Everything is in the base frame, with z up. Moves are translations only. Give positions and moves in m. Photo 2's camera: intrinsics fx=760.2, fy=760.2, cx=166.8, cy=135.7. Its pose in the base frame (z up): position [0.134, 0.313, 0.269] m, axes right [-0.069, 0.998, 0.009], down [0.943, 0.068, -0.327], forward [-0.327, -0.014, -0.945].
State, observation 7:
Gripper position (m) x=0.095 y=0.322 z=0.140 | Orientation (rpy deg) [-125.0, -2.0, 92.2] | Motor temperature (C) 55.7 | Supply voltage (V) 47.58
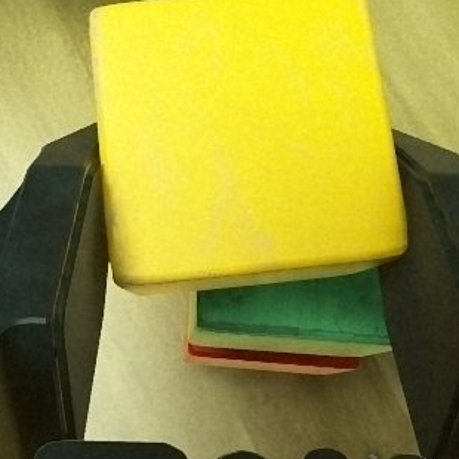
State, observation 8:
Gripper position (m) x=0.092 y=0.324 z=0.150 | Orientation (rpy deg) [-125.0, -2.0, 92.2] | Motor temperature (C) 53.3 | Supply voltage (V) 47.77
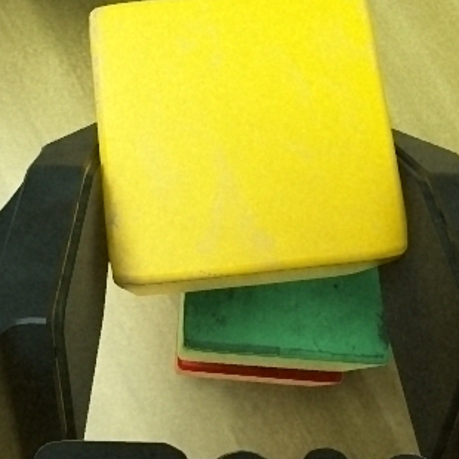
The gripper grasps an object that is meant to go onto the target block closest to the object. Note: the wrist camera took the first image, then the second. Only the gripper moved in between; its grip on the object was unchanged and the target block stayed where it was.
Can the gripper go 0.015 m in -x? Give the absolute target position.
x=0.077 y=0.324 z=0.150
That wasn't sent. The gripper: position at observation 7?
x=0.095 y=0.322 z=0.140
